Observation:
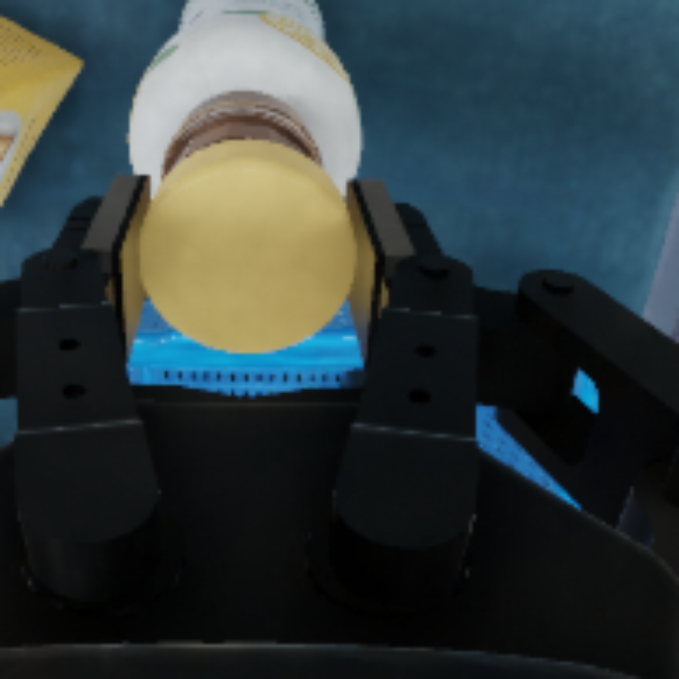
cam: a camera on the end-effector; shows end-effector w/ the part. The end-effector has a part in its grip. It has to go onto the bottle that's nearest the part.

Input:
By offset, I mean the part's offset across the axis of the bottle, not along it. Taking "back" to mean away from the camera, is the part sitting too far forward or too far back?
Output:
too far forward
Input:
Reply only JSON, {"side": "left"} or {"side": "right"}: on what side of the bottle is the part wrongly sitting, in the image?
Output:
{"side": "right"}
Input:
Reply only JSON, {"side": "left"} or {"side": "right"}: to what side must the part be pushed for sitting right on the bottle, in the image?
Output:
{"side": "left"}
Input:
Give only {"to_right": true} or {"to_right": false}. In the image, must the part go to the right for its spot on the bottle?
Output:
{"to_right": false}
